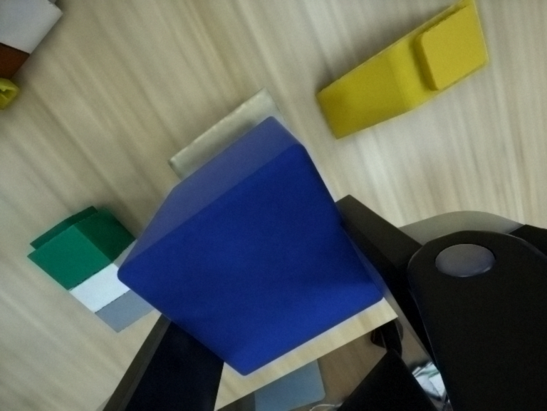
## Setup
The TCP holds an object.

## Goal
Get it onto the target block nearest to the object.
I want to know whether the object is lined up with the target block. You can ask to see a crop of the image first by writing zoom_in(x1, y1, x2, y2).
zoom_in(70, 60, 380, 370)
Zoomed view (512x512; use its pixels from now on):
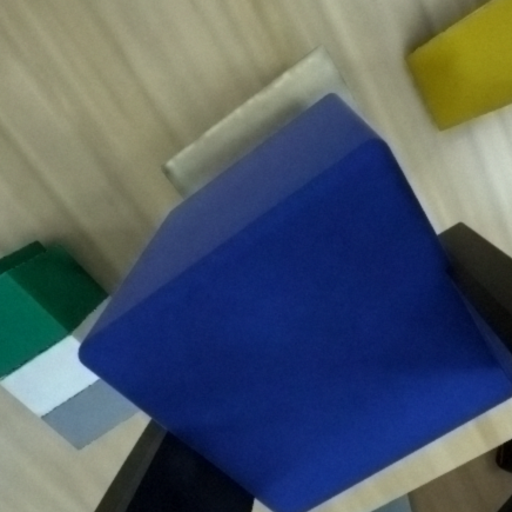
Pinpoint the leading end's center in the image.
[306, 234]
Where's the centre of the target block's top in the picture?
[305, 204]
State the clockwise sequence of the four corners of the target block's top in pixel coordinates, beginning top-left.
[149, 158], [324, 40], [438, 244], [289, 337]
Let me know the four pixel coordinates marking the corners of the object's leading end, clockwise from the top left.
[160, 205], [333, 89], [430, 258], [285, 343]
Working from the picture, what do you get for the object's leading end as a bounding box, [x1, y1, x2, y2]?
[160, 89, 430, 343]
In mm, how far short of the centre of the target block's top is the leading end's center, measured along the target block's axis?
Can't tell exactly when looking along the axis: about 1 to 13 mm. A side view would settle it.
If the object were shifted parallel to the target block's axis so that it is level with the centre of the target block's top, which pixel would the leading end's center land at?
[304, 227]
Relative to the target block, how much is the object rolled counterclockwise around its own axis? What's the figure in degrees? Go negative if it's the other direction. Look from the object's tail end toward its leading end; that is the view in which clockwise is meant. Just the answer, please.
0
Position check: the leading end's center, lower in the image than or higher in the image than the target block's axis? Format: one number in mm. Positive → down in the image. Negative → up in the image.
6.5
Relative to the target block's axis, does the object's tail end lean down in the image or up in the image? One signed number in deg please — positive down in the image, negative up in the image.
8
